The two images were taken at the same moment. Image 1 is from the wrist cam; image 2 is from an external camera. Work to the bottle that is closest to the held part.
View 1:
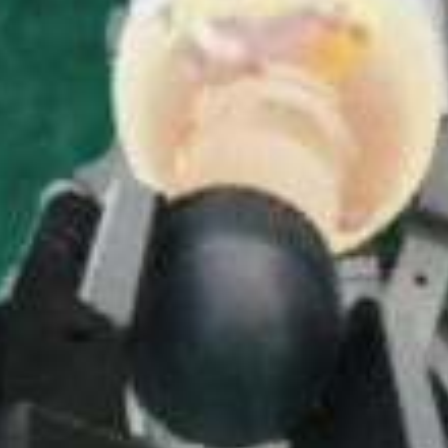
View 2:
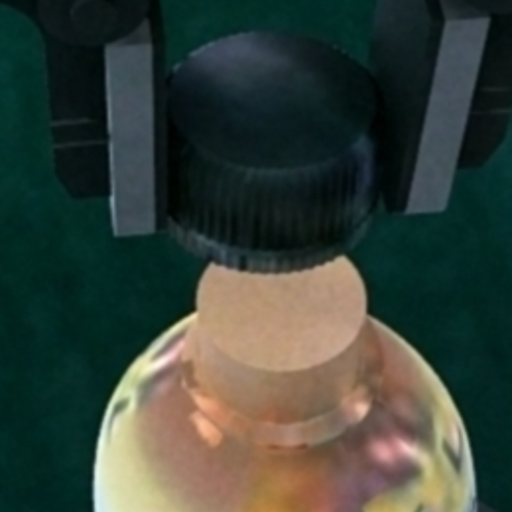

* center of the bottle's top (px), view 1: (258, 207)
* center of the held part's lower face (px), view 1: (227, 291)
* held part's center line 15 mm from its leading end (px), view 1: (231, 339)
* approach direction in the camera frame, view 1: [0.11, -0.20, 0.97]
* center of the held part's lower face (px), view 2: (265, 193)
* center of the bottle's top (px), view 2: (280, 300)
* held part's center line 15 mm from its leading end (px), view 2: (270, 109)
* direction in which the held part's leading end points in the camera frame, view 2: [0.06, 0.69, 0.72]
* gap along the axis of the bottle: 27.4 mm
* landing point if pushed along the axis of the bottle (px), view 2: (267, 307)
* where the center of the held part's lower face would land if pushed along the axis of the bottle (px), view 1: (244, 207)
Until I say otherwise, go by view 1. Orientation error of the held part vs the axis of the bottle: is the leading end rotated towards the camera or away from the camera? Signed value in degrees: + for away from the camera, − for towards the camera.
6
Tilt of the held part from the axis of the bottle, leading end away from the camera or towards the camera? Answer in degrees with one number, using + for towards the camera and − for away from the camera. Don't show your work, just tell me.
-6
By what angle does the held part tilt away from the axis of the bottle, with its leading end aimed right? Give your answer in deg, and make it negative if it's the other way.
-6
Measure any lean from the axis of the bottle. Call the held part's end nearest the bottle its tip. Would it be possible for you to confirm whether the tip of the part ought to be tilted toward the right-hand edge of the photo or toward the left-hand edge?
It ought to be tilted toward the right-hand edge.
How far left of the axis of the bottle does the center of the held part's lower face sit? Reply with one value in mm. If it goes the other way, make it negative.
2.3
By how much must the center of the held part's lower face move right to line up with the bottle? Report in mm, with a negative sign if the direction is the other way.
2.3
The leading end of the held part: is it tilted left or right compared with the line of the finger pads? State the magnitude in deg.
0 degrees
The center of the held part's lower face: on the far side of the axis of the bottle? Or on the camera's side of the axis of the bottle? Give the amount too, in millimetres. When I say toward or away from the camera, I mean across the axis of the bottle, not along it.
far side, 0.4 mm
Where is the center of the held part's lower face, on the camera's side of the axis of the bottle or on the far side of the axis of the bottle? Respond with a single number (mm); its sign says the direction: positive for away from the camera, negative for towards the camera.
0.4
